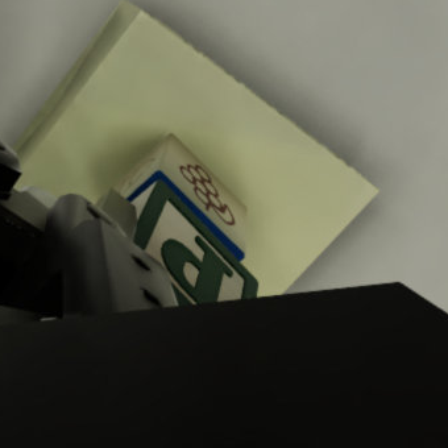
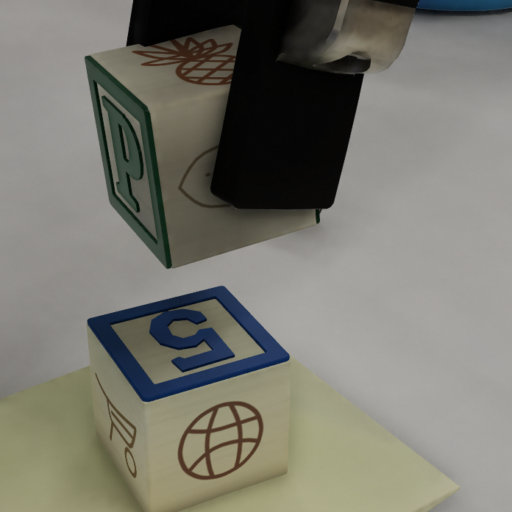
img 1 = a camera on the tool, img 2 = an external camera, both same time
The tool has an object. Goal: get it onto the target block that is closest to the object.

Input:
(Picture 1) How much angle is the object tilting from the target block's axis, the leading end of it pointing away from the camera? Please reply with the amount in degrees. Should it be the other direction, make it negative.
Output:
-3

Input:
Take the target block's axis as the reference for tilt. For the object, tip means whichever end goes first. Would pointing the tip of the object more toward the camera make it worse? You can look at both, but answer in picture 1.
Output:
Yes

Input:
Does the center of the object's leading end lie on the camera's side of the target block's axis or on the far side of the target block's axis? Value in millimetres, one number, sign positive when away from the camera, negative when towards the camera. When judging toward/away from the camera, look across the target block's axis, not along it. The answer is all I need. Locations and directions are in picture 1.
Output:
-7.9

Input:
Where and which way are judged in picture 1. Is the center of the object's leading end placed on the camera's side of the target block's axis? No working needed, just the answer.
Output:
Yes

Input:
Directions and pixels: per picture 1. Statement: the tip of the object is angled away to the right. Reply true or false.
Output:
true

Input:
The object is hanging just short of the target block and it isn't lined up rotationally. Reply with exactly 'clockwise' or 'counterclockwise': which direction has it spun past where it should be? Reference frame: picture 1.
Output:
clockwise

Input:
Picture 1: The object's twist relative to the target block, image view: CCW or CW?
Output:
CW
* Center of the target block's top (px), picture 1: [158, 252]
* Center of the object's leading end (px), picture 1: [158, 270]
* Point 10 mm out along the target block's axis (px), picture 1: [153, 272]
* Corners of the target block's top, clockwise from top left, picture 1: [72, 248], [158, 168], [247, 256], [158, 330]
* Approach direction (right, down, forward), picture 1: [0.13, -0.23, 0.96]
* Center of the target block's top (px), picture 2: [186, 337]
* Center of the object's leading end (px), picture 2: [212, 214]
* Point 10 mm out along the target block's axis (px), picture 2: [185, 292]
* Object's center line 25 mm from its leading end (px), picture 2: [197, 86]
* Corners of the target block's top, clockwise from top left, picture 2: [83, 319], [223, 284], [292, 355], [143, 400]
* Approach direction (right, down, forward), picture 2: [-0.06, 0.85, 0.52]
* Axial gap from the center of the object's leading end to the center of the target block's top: 23.1 mm
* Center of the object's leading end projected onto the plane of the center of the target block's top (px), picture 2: [214, 319]
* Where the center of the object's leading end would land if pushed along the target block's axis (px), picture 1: [170, 223]

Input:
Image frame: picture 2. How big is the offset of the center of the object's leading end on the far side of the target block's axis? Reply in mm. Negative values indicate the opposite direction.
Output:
5.9

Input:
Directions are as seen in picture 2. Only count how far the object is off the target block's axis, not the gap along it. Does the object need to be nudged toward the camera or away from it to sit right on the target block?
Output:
Toward it

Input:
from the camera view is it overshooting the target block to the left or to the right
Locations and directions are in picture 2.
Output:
to the right

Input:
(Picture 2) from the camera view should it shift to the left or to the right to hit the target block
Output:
to the left
